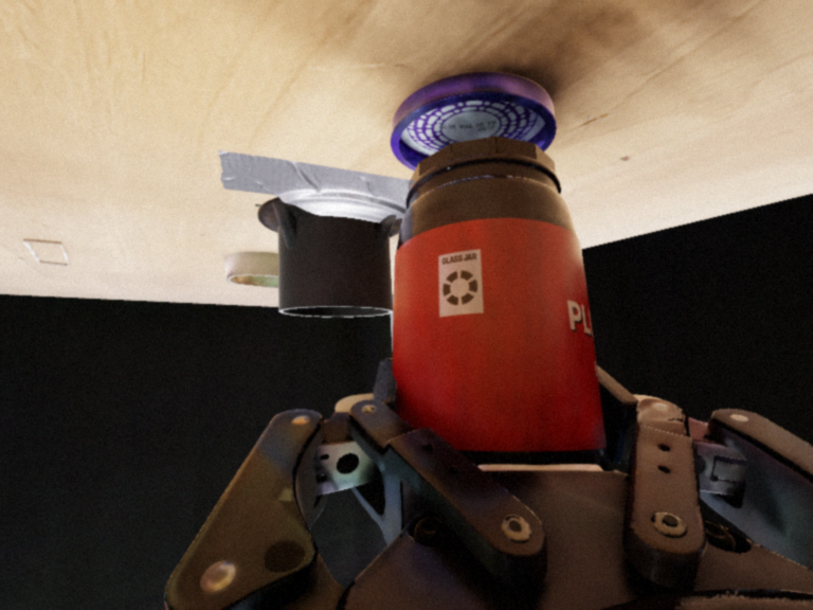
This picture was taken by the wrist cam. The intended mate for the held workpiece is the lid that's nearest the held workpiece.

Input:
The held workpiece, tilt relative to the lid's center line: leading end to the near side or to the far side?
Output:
Far side
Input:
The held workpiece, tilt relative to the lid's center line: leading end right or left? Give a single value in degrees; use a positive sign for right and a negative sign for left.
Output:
-1
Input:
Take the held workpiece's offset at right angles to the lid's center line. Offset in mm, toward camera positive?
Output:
-5.2 mm
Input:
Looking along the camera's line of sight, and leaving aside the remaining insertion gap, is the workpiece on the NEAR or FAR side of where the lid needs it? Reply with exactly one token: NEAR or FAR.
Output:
FAR
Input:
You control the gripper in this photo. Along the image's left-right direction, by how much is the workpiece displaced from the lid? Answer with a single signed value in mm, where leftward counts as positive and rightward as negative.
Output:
-3.1 mm
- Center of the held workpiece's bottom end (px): x=479, y=181
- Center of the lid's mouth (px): x=470, y=144
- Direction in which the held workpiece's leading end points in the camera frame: [0.00, -0.96, 0.27]
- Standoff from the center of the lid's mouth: 14.4 mm
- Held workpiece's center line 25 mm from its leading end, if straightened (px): x=481, y=239
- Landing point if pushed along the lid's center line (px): x=478, y=149
